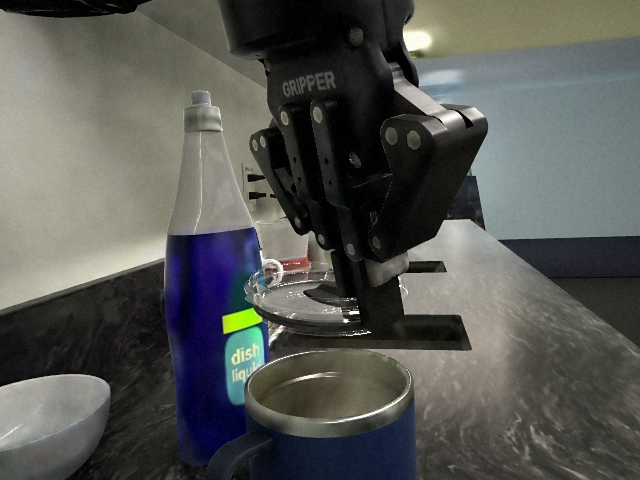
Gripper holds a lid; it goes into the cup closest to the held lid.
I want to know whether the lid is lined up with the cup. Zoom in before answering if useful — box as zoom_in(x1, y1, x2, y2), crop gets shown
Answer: zoom_in(190, 220, 450, 480)
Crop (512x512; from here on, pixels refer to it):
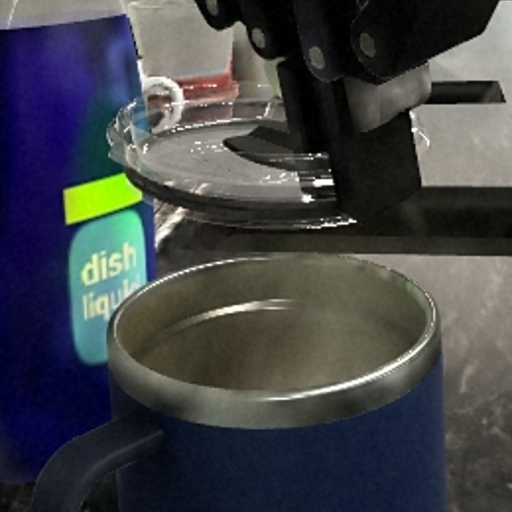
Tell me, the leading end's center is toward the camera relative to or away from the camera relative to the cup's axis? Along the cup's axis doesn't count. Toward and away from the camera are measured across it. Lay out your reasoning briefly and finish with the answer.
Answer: Leading end at (267, 177), cup at (272, 310)
Gap along the axis ≈ 32.1 mm
Pushed straight in, it lands at (273, 284)
Its miss has a component of 25.3 px away from the camera
Scale that way ≈ 1.46 px/mm
Offset = 25.3 / 1.46 = 17.3 mm
Final answer: away
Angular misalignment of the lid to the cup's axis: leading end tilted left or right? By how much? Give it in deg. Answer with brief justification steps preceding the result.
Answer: Leading end at (267, 177)
10 mm back along its center line: (268, 143)
If it were straight, that would be at (265, 143)
The difference has a component of 2.9 px right
At about 3.52 px/mm, that's 2.9 / 3.52 = 0.8 mm
Its back end leans asin(0.8 / 10) = 5° that way, so its leading end points left
Final answer: 5 degrees left
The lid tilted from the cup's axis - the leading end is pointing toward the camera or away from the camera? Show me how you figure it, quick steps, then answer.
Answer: If it were straight, the lid would be seen about 74° from end-on
It's seen about 72° from end-on
Its back end leans 74 - 72 = 2° toward the camera, so its leading end points away from the camera
Final answer: away
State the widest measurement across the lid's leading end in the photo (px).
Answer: 282
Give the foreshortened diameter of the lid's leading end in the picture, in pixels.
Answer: 90
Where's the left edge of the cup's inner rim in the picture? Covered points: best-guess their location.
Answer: (118, 318)
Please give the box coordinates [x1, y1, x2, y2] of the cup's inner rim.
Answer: [117, 254, 427, 388]
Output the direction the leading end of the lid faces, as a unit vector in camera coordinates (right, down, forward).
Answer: [-0.03, 0.99, 0.16]
